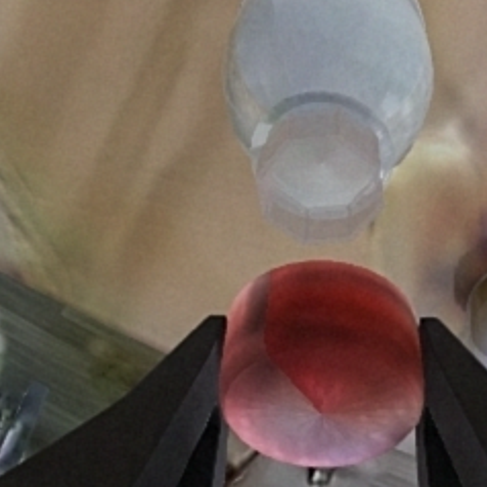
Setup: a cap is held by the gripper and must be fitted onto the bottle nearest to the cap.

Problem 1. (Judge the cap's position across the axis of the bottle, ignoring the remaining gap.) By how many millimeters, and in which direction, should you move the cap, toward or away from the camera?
7.0 mm toward the camera

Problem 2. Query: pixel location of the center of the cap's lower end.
(322, 334)

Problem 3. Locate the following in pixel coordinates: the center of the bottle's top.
(319, 193)

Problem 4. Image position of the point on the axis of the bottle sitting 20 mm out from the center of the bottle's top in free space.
(316, 249)

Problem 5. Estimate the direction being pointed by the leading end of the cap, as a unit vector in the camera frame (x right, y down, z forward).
[-0.01, -0.53, 0.85]

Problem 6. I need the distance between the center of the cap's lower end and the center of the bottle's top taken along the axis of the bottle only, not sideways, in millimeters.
34.6 mm

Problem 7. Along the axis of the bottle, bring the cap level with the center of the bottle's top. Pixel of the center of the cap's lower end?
(326, 222)
